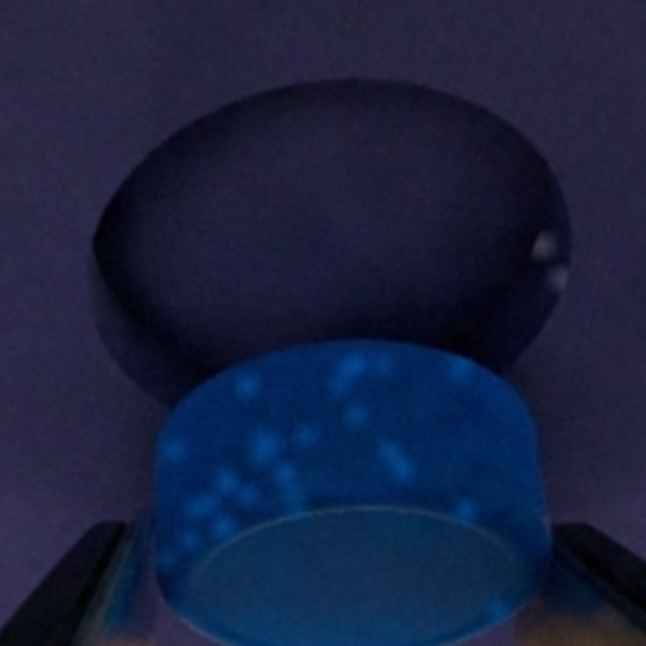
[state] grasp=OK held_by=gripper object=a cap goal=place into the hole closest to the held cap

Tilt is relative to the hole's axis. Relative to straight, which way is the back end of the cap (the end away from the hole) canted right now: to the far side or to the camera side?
Far side

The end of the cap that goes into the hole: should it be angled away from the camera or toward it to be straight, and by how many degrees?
Away from the camera, 5°

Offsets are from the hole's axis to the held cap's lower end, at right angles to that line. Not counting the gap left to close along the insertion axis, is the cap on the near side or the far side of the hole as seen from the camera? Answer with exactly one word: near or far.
far

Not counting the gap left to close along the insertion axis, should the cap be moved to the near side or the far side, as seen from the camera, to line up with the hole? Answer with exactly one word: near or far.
near

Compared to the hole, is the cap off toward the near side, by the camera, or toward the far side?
Toward the far side, 13.6 mm.

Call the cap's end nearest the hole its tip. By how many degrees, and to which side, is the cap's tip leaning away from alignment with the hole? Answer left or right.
4 degrees, right
